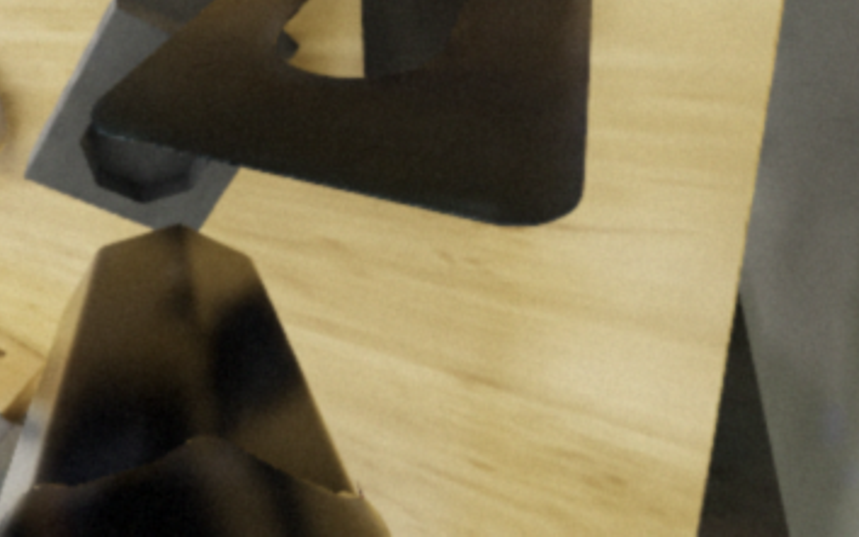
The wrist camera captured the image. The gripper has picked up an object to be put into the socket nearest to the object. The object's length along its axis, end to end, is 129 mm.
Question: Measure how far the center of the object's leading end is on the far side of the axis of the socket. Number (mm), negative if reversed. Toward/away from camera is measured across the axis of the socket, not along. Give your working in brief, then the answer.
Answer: Leading end at (168, 318), socket at (149, 146)
Gap along the axis ≈ 105.6 mm
Pushed straight in, it lands at (152, 128)
Its miss has a component of 17.6 px nearer to the camera
Scale that way ≈ 2.05 px/mm
Offset = 17.6 / 2.05 = 8.6 mm
Final answer: -8.6
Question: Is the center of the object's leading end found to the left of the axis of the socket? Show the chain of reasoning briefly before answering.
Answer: Leading end at (168, 318), socket at (149, 146)
Gap along the axis ≈ 105.6 mm
Pushed straight in, it lands at (152, 128)
Its miss has a component of 4.1 px to the right
Scale that way ≈ 2.34 px/mm
Offset = 4.1 / 2.34 = 1.8 mm
Final answer: no
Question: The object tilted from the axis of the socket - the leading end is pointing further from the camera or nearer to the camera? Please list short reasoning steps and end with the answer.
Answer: Leading end at (168, 318)
50 mm back along its center line: (175, 484)
If it were straight, that would be at (185, 518)
The difference has a component of 31.2 px nearer to the camera
At about 3.48 px/mm, that's 31.2 / 3.48 = 9.0 mm
Its rear end leans asin(9.0 / 50) = 10° that way, so its leading end points further from the camera
Final answer: further
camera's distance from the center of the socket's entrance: 26.8 cm
